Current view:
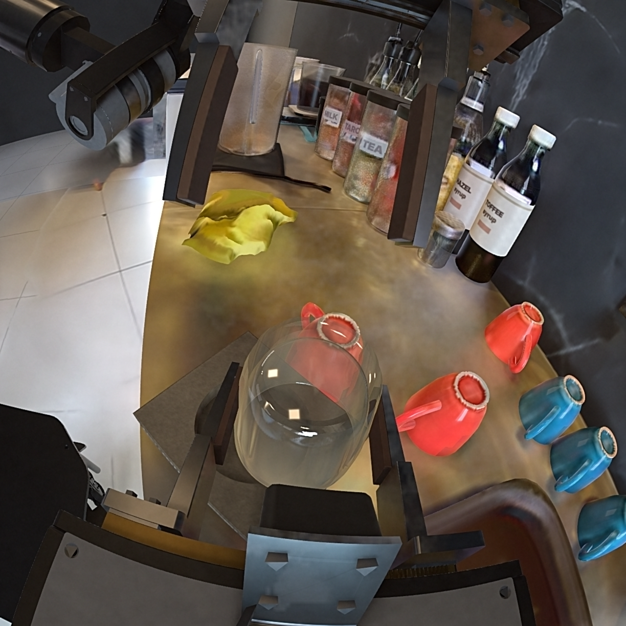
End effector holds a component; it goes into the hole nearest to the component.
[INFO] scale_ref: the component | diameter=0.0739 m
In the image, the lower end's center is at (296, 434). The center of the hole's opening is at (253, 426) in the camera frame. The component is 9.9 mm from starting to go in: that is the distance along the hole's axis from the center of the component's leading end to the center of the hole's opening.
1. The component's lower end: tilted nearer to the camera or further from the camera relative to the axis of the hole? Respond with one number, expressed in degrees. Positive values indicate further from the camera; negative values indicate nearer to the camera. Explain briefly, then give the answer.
If it were straight, the component would be seen about 22° from end-on
It's seen about 19° from end-on
Its rear end leans 22 - 19 = 3° nearer to the camera, so its lower end points further from the camera
Answer: 3

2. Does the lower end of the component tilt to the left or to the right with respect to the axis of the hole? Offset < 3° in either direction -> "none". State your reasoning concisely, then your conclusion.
Lower end at (296, 434)
50 mm back along its center line: (307, 400)
If it were straight, that would be at (312, 397)
The difference has a component of 4.5 px to the left
At about 2.15 px/mm, that's 4.5 / 2.15 = 2.1 mm
Its rear end leans asin(2.1 / 50) = 2° that way, so its lower end points to the right
Answer: none

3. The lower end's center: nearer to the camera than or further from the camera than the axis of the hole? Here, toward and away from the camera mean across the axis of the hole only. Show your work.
Lower end at (296, 434), hole at (253, 426)
Gap along the axis ≈ 9.9 mm
Pushed straight in, it lands at (294, 440)
Its miss has a component of 4.2 px nearer to the camera
Scale that way ≈ 1.45 px/mm
Offset = 4.2 / 1.45 = 2.9 mm
Answer: Nearer

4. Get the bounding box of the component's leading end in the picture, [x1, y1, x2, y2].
[235, 381, 356, 494]

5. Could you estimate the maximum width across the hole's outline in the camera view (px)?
118

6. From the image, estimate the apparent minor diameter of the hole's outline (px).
107

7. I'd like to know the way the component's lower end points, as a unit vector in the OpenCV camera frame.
[-0.14, 0.64, 0.75]
